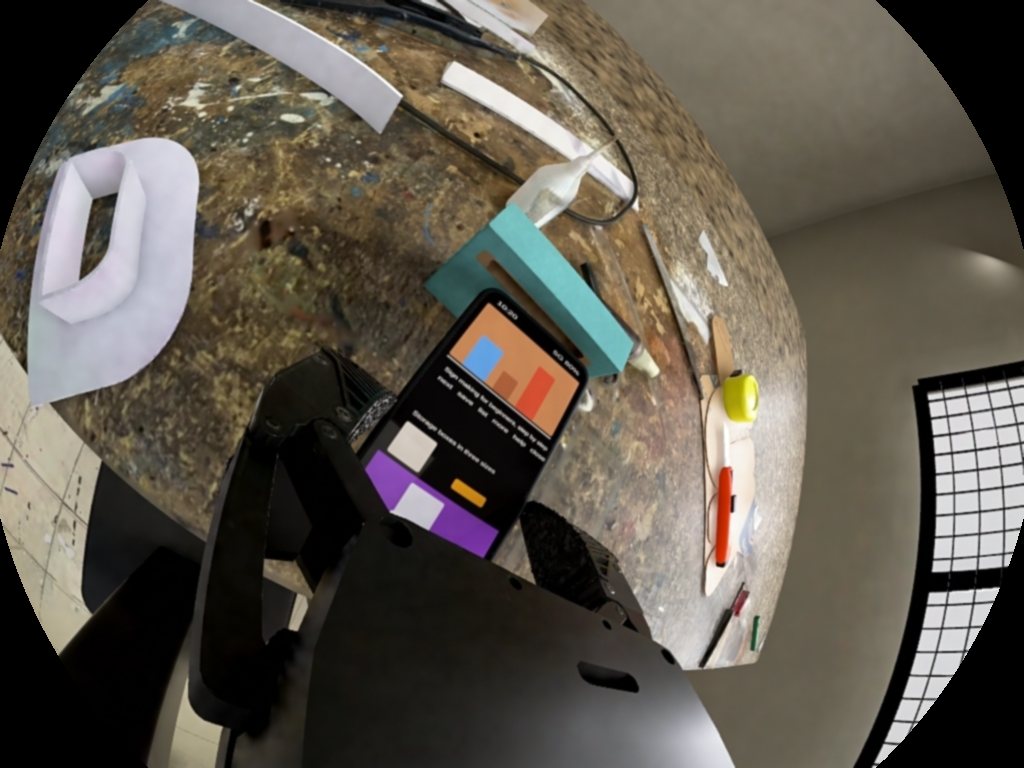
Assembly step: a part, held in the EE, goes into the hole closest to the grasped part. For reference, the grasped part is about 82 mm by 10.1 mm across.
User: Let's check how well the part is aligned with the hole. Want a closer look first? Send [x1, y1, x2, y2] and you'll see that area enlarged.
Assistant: [320, 140, 720, 540]
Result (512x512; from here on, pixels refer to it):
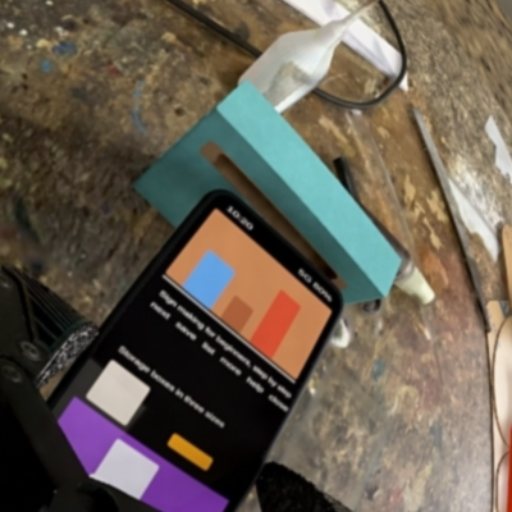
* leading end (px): (283, 243)
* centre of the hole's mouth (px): (277, 220)
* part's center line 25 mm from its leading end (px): (257, 284)
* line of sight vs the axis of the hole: 52°
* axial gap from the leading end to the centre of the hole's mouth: 10.4 mm
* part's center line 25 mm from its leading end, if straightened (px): (258, 284)
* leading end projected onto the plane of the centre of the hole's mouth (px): (293, 228)
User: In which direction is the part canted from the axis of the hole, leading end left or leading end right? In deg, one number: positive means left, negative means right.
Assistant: 0
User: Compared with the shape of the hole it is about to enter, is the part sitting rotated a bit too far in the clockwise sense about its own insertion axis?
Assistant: No
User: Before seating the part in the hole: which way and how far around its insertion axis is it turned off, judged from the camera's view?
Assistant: counterclockwise 8°
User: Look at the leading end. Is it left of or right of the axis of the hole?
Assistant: right
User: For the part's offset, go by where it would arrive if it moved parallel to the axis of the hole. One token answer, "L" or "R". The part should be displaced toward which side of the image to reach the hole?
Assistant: L
